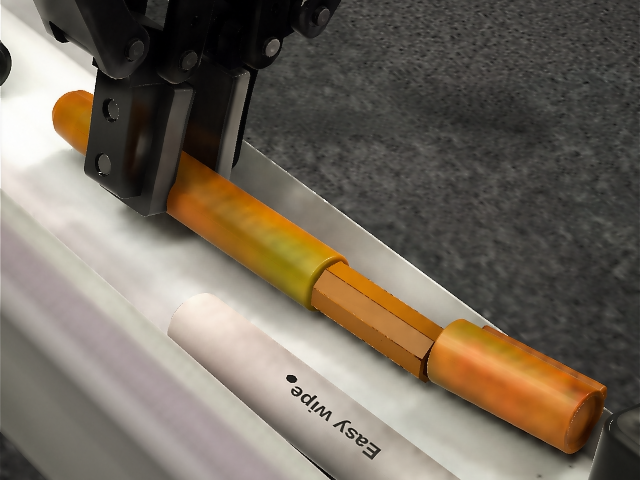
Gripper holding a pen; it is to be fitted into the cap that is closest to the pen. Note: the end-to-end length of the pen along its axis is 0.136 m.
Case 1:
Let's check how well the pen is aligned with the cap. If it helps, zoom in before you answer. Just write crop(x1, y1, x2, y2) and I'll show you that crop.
crop(300, 240, 540, 480)
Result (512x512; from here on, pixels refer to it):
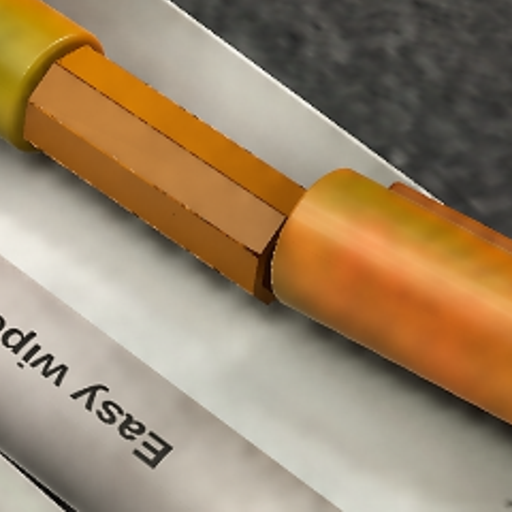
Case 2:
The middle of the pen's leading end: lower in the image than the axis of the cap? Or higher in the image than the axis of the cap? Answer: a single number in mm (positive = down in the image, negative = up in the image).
2.7
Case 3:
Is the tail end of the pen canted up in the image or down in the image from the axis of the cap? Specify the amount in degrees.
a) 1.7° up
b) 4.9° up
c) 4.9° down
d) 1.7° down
b
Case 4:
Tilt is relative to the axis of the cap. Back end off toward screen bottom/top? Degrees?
Toward screen top, 4.9°
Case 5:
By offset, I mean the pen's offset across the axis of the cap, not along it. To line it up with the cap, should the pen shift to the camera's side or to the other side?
the camera's side
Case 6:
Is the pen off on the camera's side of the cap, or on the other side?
the other side
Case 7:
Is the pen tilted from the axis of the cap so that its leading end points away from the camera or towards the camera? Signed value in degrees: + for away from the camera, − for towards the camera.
-0.8
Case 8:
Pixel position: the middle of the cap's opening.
(315, 235)
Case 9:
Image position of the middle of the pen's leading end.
(294, 252)
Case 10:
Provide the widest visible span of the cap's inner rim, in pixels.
135
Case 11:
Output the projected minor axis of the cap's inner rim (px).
60
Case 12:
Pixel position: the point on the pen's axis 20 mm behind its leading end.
(162, 164)
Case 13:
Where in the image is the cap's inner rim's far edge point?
(342, 250)
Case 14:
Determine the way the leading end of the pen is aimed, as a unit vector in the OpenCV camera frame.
[0.71, 0.46, -0.53]
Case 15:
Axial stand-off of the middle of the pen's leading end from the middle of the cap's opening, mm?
2.3 mm
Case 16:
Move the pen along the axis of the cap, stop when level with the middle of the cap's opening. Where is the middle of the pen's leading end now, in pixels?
(311, 261)
